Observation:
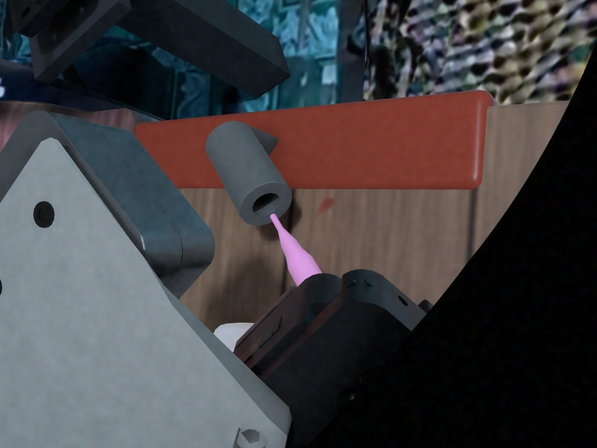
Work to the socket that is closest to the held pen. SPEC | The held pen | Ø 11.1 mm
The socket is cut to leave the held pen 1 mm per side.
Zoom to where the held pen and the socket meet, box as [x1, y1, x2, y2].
[200, 170, 330, 300]
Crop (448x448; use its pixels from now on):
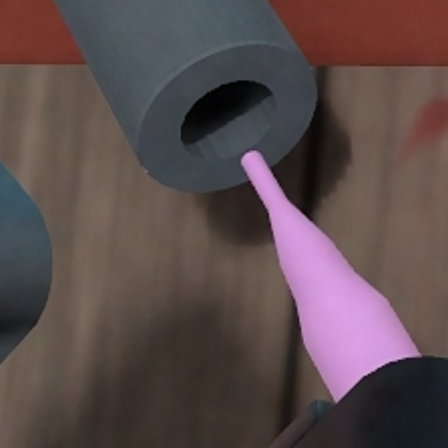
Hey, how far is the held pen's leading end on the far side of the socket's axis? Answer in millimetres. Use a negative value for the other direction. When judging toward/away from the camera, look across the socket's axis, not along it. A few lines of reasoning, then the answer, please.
Leading end at (251, 159), socket at (229, 120)
Gap along the axis ≈ 2.3 mm
Pushed straight in, it lands at (244, 147)
Its miss has a component of 31.1 px away from the camera
Scale that way ≈ 5.19 px/mm
Offset = 31.1 / 5.19 = 6.0 mm
Answer: 6.0
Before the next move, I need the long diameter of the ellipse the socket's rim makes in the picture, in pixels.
104 px
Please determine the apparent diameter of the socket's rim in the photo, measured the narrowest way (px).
69 px
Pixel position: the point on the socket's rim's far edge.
(246, 150)
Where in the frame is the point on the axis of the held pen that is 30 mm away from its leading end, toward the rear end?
(347, 324)
